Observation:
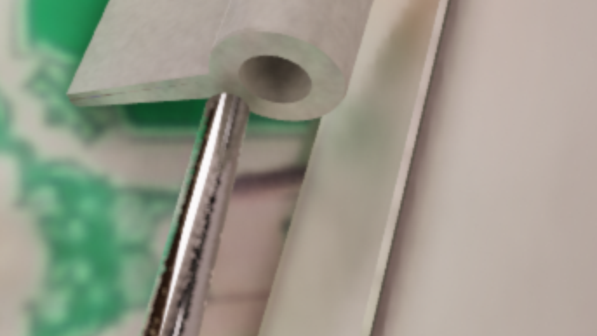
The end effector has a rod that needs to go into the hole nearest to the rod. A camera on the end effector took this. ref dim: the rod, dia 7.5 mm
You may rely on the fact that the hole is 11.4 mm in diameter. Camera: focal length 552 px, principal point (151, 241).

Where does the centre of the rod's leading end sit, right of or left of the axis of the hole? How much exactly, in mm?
Left, 5.5 mm
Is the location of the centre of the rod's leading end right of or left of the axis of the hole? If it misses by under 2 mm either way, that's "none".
Left
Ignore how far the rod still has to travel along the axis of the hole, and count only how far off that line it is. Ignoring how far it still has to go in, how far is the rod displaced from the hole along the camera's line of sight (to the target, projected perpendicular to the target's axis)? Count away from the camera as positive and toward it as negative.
+8.3 mm
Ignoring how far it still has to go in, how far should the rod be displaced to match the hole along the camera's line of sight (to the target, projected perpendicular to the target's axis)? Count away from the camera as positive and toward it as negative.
-8.3 mm
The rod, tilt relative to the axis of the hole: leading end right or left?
Left
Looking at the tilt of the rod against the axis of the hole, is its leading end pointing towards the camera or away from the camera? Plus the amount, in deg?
Away, 14°
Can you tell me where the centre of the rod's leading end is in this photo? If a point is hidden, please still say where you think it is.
(227, 110)
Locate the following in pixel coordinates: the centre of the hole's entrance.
(274, 80)
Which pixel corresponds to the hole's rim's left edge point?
(238, 69)
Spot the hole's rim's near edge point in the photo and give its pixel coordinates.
(283, 58)
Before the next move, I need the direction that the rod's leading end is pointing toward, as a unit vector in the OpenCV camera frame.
[0.25, -0.83, 0.50]
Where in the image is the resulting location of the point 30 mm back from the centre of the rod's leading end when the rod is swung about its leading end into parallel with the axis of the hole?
(168, 275)
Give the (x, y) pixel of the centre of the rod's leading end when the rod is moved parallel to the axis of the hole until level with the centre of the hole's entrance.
(231, 98)
